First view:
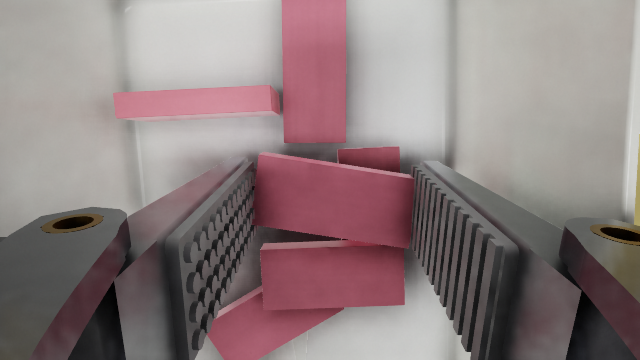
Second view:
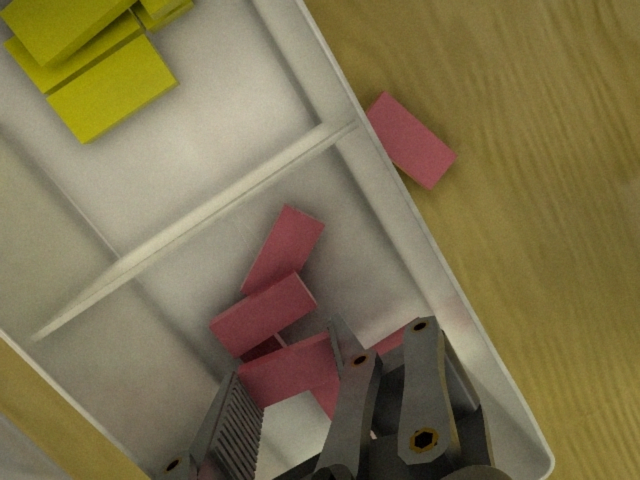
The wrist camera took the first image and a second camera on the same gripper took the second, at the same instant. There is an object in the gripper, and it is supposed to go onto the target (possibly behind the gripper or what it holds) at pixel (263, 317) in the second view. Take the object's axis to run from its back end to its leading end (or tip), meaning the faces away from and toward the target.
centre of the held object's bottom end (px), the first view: [334, 196]
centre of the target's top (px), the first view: [332, 277]
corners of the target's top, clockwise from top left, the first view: [258, 249], [404, 243], [405, 306], [262, 311]
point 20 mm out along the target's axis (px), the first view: [334, 307]
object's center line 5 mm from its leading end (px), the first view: [335, 200]
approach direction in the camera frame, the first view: [0.01, -0.11, 0.99]
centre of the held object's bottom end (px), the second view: [293, 365]
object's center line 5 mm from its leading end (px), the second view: [294, 371]
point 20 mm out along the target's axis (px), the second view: [263, 339]
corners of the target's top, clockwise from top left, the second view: [207, 327], [294, 272], [318, 307], [234, 360]
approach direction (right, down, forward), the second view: [-0.13, -0.26, 0.96]
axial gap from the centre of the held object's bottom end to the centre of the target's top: 4 mm
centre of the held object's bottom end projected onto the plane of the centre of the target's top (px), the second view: [293, 360]
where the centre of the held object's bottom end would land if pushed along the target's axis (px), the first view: [334, 194]
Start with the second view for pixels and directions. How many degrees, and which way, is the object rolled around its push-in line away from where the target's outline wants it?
11° clockwise.
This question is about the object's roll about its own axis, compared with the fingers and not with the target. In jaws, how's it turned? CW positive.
+8°
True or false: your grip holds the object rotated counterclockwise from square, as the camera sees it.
False
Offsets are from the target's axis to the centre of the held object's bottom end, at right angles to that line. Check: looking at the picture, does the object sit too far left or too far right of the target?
Too far right
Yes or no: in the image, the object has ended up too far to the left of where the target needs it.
No
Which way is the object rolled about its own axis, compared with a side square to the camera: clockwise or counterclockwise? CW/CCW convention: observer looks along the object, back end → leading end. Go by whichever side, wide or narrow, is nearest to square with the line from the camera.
counterclockwise
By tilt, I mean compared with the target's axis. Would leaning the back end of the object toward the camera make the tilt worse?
Yes
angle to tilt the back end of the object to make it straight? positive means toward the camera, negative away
-4°
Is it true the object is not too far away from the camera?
No
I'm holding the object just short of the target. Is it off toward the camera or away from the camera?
It's off away from the camera.
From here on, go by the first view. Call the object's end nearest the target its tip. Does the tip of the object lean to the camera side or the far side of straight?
It leans to the camera side, by 5°.
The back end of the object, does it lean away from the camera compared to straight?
Yes
